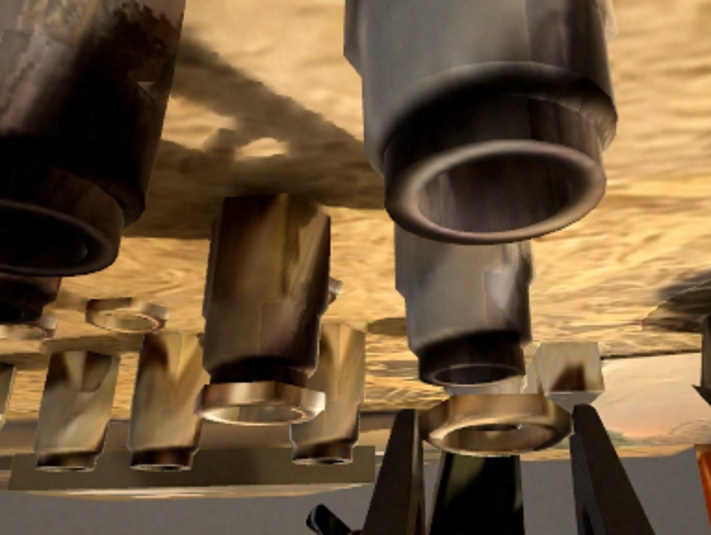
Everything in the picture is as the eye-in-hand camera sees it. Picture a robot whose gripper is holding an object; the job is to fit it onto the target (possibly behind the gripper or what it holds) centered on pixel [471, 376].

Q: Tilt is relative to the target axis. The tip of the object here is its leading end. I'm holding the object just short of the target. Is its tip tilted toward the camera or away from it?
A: Away from the camera.
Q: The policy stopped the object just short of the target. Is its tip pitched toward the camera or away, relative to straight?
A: Its tip is pitched away from the camera.
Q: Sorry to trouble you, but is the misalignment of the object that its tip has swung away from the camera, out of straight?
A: Yes
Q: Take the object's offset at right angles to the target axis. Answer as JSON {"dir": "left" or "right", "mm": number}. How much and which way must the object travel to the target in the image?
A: {"dir": "left", "mm": 3.6}
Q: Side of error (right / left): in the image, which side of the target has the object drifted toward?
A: Right
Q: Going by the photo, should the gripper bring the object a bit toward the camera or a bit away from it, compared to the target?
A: A bit away from the camera, 4.7 mm.
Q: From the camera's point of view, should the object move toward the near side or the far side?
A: Toward the far side.
